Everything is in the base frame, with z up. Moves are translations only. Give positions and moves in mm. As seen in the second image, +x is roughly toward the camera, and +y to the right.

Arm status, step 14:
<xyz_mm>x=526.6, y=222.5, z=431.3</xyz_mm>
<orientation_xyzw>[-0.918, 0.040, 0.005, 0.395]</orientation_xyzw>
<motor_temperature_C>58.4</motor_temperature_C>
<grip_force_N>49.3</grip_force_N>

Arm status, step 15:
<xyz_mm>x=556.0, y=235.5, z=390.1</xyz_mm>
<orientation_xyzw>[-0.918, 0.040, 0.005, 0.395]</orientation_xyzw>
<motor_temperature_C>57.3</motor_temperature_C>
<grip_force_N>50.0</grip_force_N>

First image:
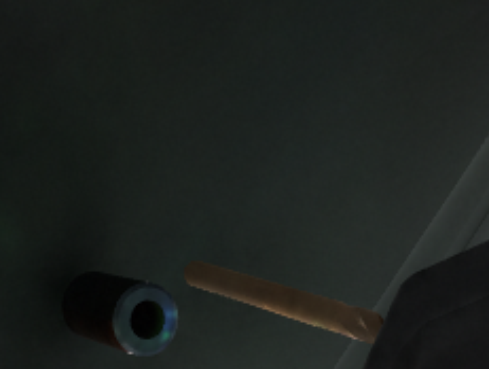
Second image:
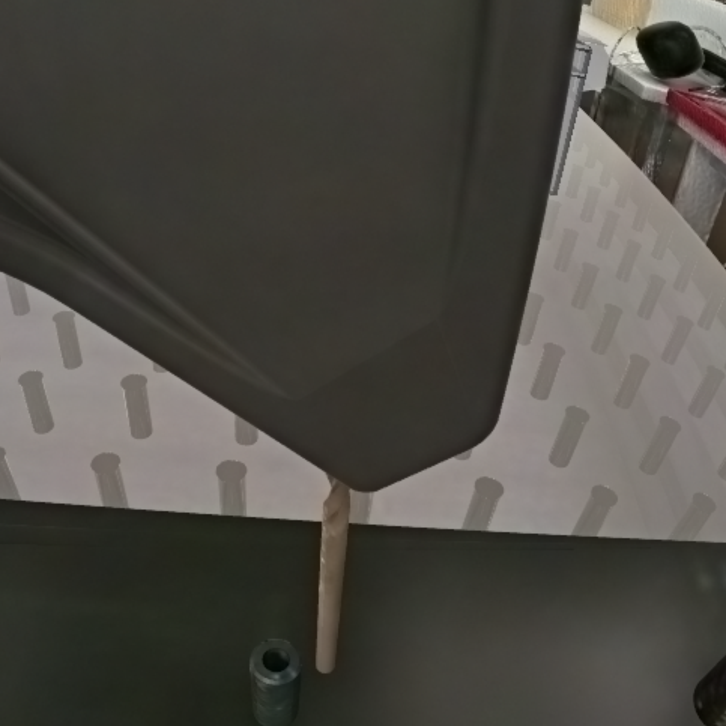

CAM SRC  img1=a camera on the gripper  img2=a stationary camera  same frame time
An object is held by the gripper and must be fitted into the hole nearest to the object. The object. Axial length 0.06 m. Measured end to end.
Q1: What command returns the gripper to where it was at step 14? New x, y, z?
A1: x=526.6, y=222.5, z=431.3

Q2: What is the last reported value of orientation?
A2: [-0.918, 0.040, 0.005, 0.395]

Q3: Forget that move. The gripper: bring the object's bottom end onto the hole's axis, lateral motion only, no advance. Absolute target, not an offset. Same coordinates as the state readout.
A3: x=556.0, y=229.5, z=390.1
